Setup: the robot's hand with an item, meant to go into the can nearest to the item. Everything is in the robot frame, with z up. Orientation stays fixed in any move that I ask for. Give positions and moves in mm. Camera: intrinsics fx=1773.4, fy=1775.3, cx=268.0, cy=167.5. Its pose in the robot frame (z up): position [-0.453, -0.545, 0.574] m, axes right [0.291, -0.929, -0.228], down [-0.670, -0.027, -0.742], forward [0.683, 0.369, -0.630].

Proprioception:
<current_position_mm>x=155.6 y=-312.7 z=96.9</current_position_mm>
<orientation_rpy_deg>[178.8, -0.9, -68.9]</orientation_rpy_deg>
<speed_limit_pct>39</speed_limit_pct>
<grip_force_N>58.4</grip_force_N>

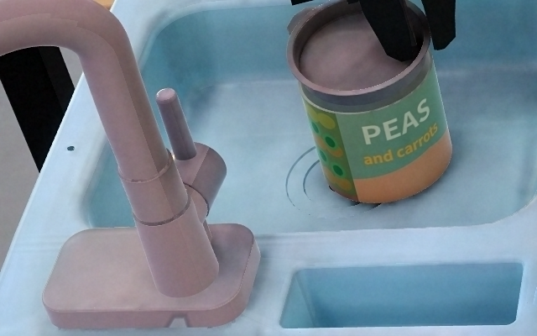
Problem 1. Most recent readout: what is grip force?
58.4 N

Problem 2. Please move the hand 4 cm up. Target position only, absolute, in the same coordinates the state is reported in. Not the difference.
x=155.6 y=-312.7 z=136.9

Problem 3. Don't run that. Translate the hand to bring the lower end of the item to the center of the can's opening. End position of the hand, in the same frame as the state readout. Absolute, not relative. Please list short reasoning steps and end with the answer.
Now at x=155.6 y=-312.7 z=96.9
Move by x=0.9 y=0.4 z=-7.6
x: 155.6 + 0.9 = 156.5
y: -312.7 + 0.4 = -312.3
z: 96.9 - 7.6 = 89.3
So: x=156.5 y=-312.3 z=89.3
